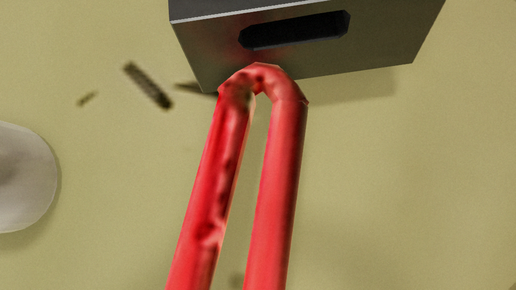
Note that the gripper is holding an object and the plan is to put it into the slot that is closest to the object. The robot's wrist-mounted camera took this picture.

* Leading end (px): (267, 65)
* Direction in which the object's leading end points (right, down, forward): [0.19, -0.92, 0.36]
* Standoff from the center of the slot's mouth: 1 mm
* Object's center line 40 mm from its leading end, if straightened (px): (291, 231)
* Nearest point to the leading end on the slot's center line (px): (293, 35)
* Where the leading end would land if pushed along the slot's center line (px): (267, 62)

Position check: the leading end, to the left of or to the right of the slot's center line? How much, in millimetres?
Left, 7 mm

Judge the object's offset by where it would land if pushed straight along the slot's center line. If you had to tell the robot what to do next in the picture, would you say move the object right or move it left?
I'd say move it right.

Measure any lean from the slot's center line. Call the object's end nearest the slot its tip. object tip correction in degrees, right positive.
-17.1

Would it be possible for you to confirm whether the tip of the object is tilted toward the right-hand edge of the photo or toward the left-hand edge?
It is tilted toward the right-hand edge.

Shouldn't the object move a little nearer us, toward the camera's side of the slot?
Yes

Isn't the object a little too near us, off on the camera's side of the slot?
No

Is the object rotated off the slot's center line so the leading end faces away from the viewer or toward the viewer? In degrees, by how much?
Away, 4.3 degrees

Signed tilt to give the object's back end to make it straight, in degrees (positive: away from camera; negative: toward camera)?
+4.3°
